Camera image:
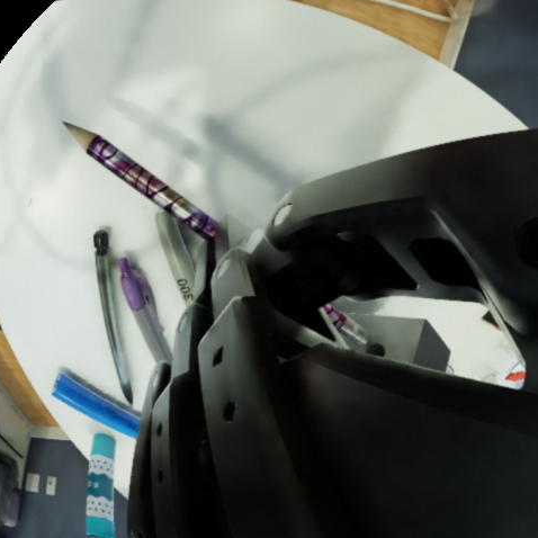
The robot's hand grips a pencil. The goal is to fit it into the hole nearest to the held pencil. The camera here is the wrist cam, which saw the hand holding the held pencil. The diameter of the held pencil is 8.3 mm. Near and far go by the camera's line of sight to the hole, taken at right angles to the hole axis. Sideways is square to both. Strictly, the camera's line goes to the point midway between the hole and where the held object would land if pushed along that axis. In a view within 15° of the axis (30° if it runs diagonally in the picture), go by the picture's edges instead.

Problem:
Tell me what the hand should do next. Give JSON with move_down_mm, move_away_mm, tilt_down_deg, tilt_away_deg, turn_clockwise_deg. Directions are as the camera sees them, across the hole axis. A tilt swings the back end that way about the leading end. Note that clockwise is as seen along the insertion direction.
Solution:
{"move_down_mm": 3.1, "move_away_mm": -8.5, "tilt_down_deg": -2, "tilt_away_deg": -7, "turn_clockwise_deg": 0}
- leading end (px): x=364, y=339
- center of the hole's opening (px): x=374, y=354
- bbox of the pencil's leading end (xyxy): [357, 331, 370, 346]
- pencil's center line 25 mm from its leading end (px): x=330, y=315
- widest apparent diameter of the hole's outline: 24 px
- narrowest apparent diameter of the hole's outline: 19 px
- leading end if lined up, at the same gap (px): x=371, y=351
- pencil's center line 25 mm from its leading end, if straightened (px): x=335, y=316
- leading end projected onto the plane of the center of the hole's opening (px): x=367, y=341
